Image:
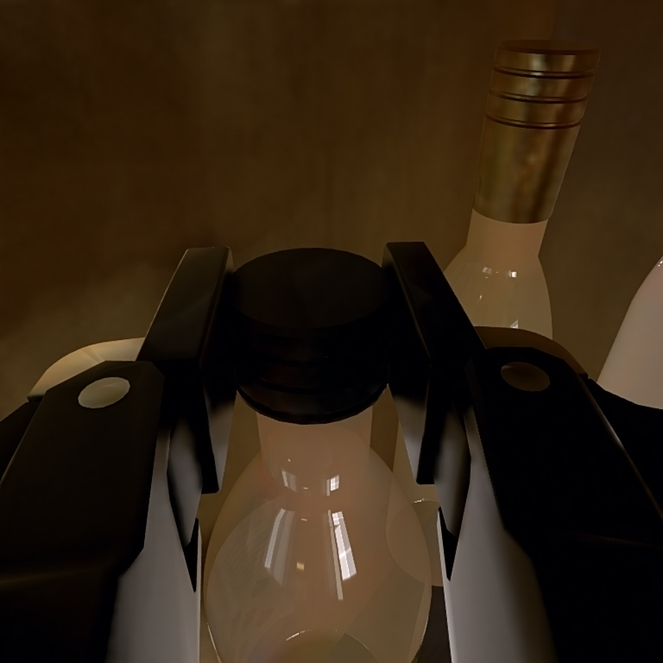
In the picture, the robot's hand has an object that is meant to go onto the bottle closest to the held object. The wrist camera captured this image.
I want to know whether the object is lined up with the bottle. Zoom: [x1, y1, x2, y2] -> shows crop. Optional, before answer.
[120, 230, 490, 600]
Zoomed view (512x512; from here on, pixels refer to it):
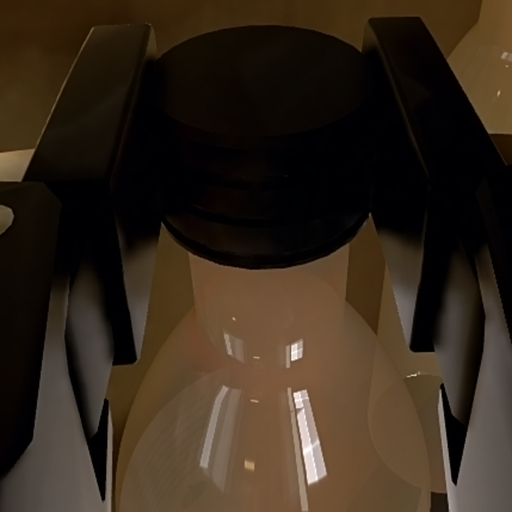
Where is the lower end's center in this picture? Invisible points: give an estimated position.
(265,193)
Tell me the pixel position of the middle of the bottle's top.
(269,243)
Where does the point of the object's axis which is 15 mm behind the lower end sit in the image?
(262,100)
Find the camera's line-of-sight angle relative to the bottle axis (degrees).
45°
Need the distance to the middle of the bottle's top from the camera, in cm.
10.7 cm
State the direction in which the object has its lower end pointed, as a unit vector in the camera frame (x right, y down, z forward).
[0.00, 0.82, 0.57]
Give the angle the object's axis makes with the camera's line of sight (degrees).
51°
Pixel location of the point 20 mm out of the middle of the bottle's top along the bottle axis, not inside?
(266,139)
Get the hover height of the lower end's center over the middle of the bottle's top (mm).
14.3 mm
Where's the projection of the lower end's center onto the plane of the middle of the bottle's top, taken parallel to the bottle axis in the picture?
(267,265)
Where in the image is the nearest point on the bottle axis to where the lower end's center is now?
(267,171)
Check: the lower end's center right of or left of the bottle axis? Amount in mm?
left, 0.4 mm
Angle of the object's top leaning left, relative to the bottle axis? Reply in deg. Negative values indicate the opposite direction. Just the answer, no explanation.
0
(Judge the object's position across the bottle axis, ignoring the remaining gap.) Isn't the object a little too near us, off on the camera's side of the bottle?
Yes
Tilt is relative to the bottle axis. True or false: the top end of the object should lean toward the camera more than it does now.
True
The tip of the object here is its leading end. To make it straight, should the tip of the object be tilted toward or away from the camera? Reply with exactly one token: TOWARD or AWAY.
AWAY
